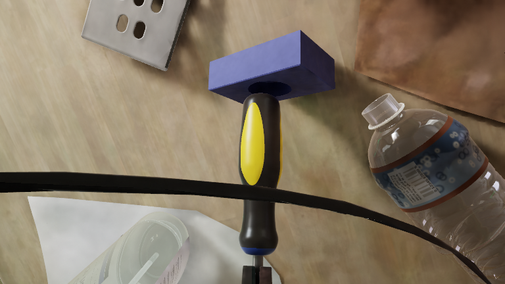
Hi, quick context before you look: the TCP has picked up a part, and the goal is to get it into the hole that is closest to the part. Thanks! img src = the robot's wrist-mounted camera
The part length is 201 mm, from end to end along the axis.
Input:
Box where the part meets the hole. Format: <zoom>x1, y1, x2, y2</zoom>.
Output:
<zoom>160, 20, 340, 200</zoom>
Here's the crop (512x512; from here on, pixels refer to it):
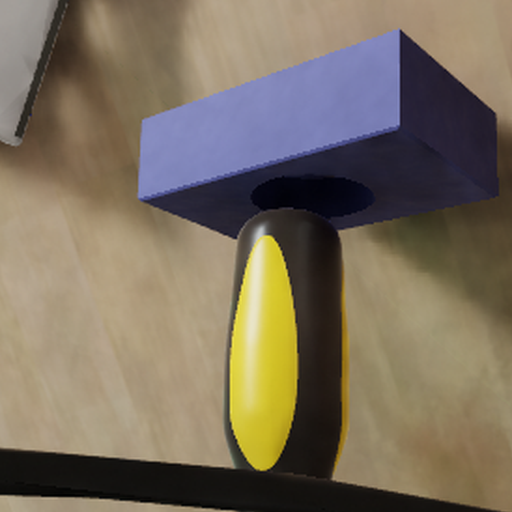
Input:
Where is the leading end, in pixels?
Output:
[289, 217]
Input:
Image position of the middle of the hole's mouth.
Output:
[312, 198]
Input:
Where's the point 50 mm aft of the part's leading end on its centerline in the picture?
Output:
[284, 431]
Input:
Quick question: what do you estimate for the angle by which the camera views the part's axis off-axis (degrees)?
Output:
67 degrees
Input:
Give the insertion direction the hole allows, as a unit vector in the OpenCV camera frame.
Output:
[0.02, -0.98, 0.19]
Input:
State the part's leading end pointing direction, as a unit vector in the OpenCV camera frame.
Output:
[0.03, -0.97, 0.26]
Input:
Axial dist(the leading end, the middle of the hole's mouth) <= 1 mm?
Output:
No
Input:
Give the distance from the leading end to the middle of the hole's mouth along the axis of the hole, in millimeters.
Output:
4.7 mm
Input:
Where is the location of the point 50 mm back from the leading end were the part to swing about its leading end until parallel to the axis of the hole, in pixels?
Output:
[285, 433]
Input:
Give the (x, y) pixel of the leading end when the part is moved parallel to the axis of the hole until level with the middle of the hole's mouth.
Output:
[289, 198]
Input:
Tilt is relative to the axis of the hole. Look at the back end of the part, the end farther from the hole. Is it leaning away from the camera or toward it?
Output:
Toward it
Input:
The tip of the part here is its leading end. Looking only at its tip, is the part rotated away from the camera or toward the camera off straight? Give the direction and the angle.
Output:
Away from the camera, 4°
